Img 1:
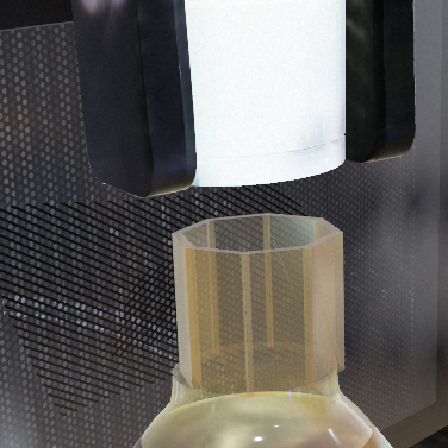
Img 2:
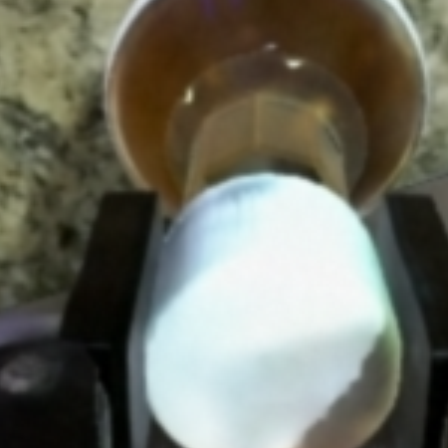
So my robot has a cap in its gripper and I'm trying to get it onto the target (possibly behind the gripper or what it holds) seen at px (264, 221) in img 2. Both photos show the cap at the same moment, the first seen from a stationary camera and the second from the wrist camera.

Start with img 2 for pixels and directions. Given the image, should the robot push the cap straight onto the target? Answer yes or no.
No. Move the cap 0.33 cm to the near side. Then slide it straight on.
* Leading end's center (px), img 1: [240, 164]
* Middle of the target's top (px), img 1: [256, 232]
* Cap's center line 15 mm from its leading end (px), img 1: [235, 61]
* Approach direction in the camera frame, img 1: [0.06, 0.95, 0.32]
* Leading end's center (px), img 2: [267, 275]
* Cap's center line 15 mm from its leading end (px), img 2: [269, 337]
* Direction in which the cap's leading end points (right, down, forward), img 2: [-0.03, -0.39, 0.92]
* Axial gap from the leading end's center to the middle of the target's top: 0.98 cm
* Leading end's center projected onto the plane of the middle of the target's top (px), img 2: [267, 241]
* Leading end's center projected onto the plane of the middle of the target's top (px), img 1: [243, 229]
